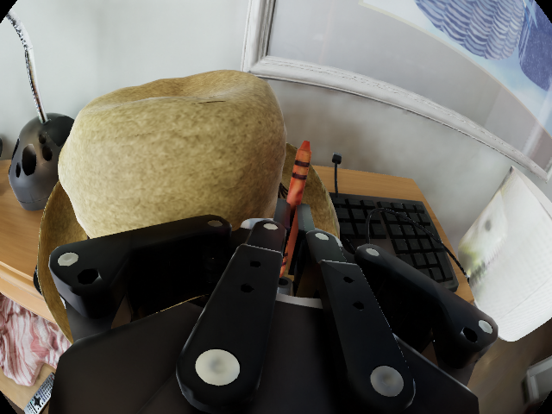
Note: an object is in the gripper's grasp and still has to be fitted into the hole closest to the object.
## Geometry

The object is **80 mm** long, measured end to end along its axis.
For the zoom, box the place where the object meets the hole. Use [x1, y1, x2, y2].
[230, 230, 330, 330]
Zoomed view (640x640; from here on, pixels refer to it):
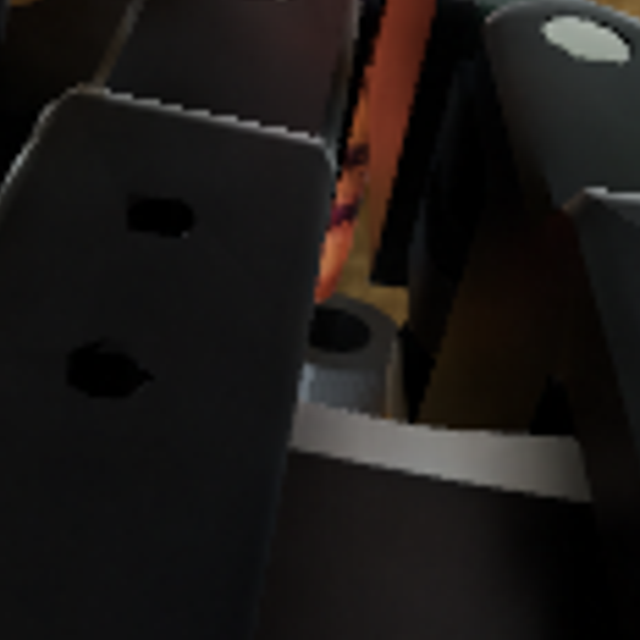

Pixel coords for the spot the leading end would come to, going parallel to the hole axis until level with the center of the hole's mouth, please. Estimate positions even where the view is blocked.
[283, 353]

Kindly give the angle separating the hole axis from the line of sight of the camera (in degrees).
60°

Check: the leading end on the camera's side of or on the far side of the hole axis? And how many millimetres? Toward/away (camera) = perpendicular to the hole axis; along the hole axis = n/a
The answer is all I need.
Camera's side, 7 mm

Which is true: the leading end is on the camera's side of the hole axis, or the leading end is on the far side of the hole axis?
Camera's side

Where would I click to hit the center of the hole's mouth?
[329, 328]

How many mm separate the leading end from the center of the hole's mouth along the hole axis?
8 mm

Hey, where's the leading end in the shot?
[299, 281]

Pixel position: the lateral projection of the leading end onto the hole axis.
[345, 259]

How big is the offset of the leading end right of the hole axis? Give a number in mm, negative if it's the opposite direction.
-4

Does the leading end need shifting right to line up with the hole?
Yes

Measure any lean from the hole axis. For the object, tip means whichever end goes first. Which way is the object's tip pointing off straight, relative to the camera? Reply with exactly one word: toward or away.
away

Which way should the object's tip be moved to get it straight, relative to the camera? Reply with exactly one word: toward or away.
toward

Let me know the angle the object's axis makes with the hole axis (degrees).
8°
